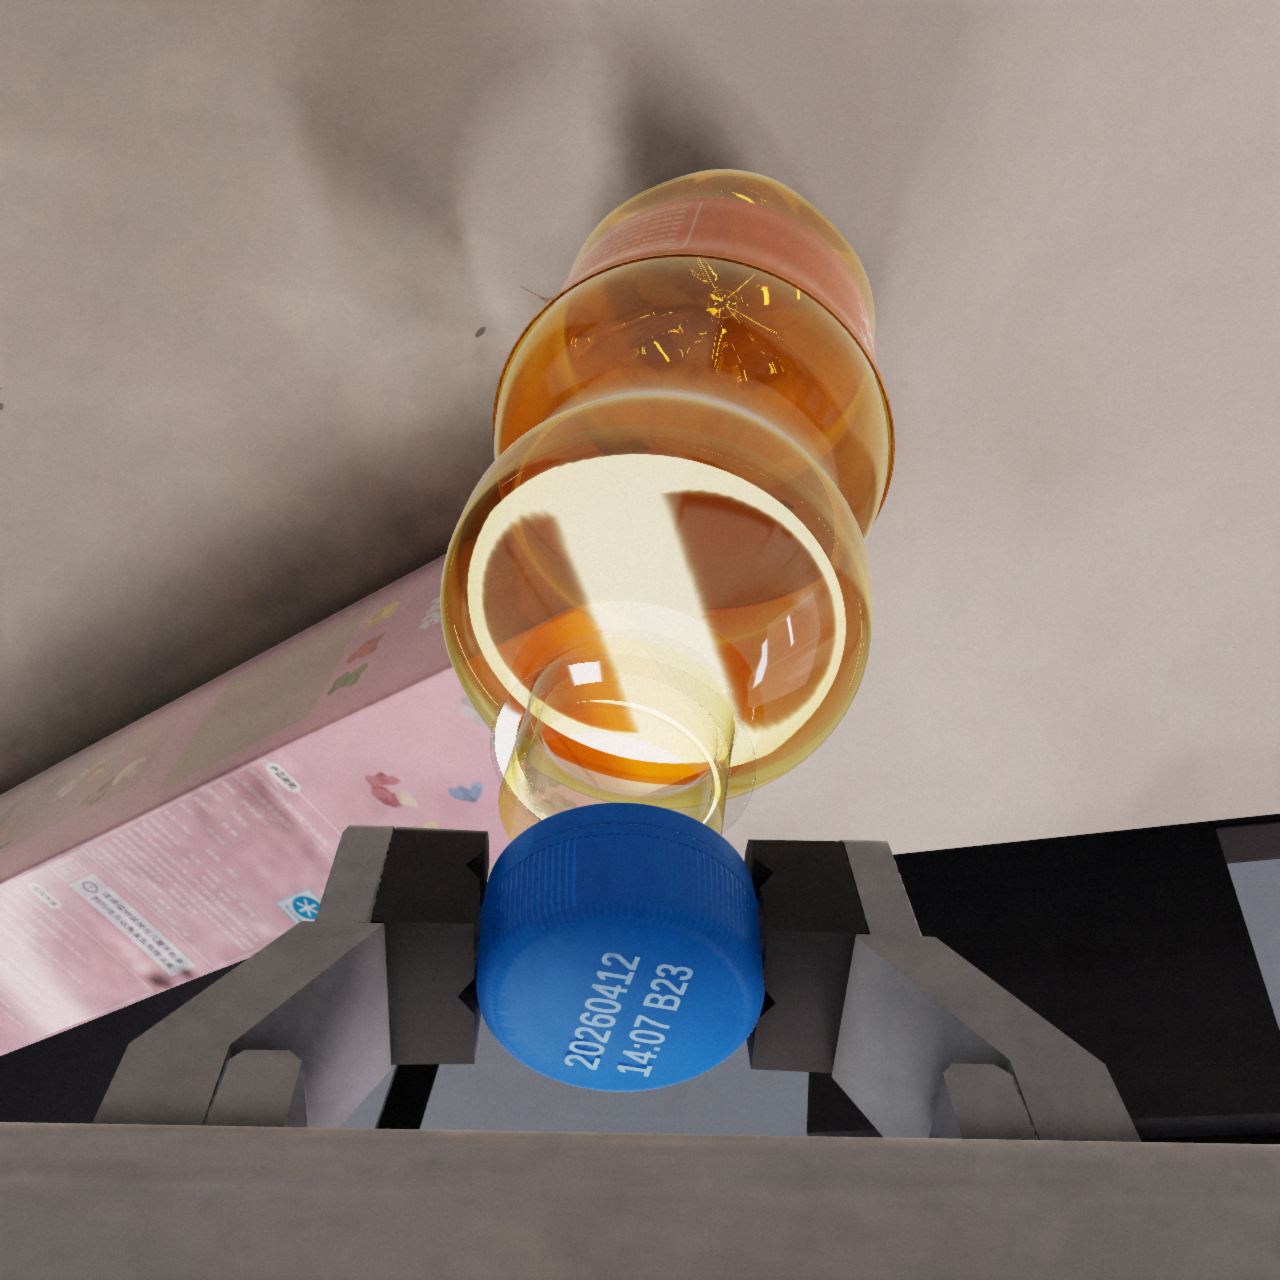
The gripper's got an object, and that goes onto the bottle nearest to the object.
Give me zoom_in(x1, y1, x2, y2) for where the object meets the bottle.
zoom_in(420, 620, 880, 1080)
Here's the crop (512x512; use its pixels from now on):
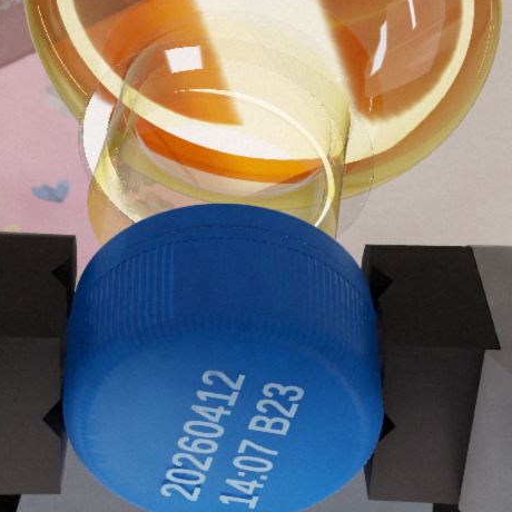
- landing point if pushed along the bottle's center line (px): (248, 182)
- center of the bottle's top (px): (219, 180)
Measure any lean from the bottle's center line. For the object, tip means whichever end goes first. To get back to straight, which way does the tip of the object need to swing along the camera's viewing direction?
Toward the camera
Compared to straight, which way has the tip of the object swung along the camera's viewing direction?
Away from the camera
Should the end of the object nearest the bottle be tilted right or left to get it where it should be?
right
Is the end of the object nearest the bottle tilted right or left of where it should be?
left
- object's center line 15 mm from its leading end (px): (222, 441)
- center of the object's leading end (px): (223, 311)
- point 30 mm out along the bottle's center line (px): (167, 417)
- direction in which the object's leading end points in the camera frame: [-0.01, -0.56, 0.83]
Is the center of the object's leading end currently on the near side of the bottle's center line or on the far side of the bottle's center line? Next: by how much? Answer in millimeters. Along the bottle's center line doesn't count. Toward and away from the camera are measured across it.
near side, 1 mm
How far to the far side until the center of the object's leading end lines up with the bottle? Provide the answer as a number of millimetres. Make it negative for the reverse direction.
+1
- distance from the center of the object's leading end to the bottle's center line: 3 mm
